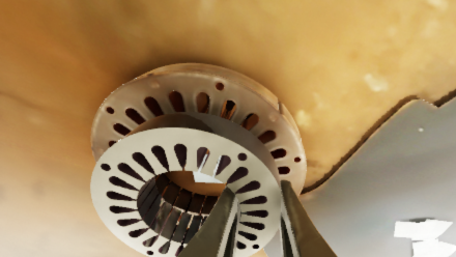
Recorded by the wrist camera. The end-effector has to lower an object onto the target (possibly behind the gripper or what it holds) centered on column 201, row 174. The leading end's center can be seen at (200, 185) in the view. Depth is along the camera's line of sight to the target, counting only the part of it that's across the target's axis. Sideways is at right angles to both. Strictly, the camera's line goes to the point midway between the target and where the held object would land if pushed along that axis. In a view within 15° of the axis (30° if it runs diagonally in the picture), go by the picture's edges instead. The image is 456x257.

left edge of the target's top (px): (89, 137)
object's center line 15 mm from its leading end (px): (191, 207)
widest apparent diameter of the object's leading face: 164 px
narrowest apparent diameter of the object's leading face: 123 px
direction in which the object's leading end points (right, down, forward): [0.00, -0.42, 0.91]
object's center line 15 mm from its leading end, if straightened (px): (191, 209)
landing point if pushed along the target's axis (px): (206, 168)
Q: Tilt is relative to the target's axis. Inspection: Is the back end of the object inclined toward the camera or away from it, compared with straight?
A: The back end is inclined 5° toward the camera.
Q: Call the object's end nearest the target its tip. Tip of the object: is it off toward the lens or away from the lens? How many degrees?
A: Away from the lens, 5°
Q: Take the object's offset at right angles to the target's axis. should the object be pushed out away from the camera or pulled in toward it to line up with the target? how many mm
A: pushed out away from the camera, 6 mm
